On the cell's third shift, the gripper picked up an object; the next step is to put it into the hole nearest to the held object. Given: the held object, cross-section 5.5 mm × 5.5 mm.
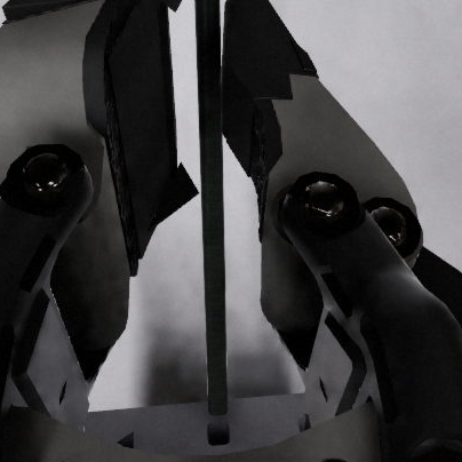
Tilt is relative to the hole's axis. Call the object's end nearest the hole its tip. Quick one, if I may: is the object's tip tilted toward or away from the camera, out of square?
Toward
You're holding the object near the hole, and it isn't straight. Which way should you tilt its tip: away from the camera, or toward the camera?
away
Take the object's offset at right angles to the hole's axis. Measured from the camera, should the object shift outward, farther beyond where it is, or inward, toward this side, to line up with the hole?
Inward
